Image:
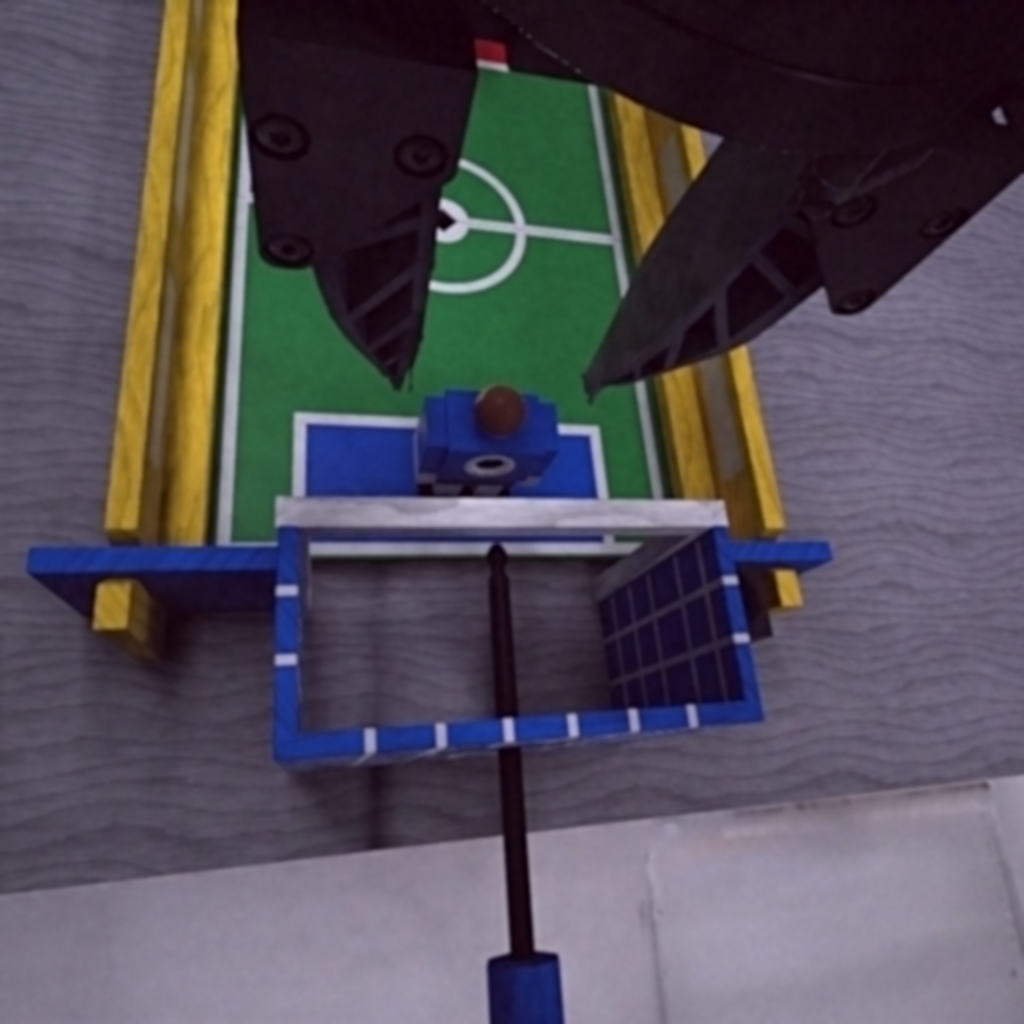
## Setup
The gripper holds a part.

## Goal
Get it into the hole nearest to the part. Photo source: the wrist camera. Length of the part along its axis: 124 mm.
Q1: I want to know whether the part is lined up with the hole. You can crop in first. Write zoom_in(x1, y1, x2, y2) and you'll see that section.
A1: zoom_in(370, 400, 620, 650)
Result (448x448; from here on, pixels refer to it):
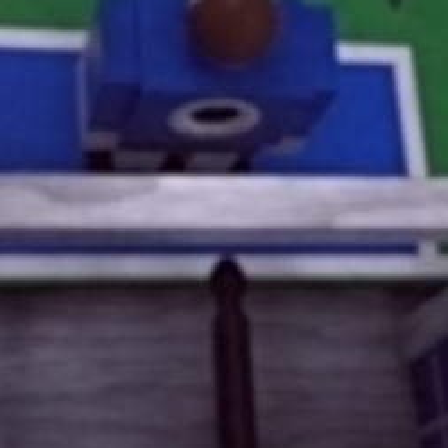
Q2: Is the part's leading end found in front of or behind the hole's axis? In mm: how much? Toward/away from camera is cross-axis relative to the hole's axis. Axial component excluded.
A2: 1.5 mm behind
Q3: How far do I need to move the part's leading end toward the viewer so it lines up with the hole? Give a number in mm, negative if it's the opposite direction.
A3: 1.5
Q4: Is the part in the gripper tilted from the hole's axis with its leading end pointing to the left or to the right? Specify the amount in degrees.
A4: 1° right
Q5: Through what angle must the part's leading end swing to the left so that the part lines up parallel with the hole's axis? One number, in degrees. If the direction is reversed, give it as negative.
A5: 1
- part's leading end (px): (226, 259)
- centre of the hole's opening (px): (214, 118)
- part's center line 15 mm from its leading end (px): (233, 371)
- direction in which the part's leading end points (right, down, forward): [-0.07, -0.93, 0.35]
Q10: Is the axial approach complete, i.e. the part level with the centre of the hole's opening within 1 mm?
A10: no
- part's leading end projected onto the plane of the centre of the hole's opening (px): (215, 123)
